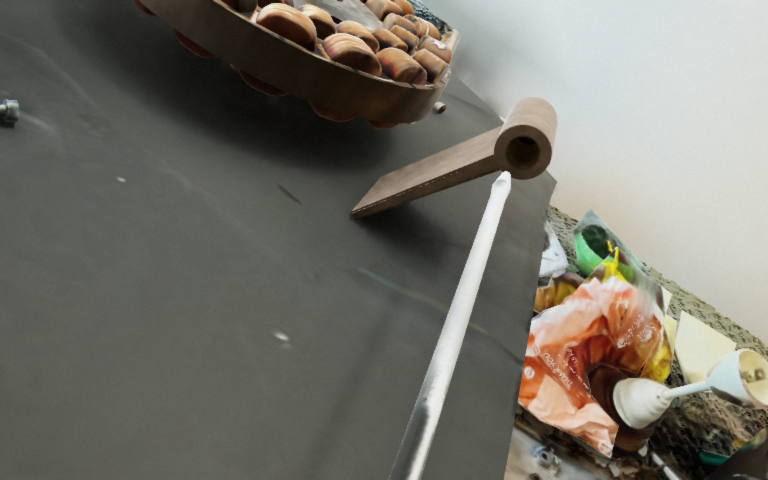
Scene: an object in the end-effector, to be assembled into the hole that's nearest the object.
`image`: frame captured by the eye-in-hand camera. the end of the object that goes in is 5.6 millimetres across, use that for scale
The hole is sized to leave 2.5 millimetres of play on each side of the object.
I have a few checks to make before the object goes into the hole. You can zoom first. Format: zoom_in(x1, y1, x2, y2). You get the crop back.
zoom_in(470, 100, 580, 210)
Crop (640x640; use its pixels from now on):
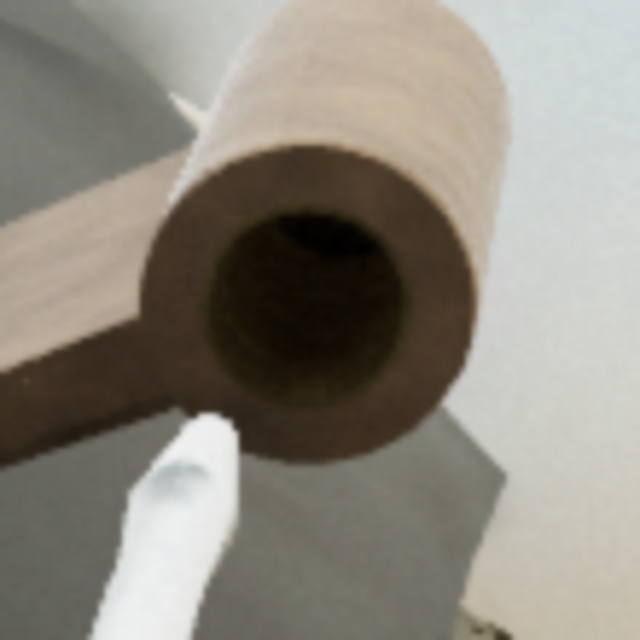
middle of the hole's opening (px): [305, 307]
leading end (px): [209, 441]
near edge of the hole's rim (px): [336, 216]
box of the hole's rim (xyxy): [207, 212, 404, 400]
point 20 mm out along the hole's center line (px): [270, 418]
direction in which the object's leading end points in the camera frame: [0.26, -0.41, 0.88]
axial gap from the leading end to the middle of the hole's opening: 8.3 mm
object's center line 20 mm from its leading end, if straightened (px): [165, 566]
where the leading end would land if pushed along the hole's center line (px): [225, 395]
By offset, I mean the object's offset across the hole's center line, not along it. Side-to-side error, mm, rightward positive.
-2.6 mm
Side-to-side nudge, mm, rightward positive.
2.6 mm
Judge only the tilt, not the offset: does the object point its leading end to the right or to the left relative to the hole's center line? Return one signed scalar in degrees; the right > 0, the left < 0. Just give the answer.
0
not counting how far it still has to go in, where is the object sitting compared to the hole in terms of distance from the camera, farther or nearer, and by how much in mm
farther, 6.2 mm
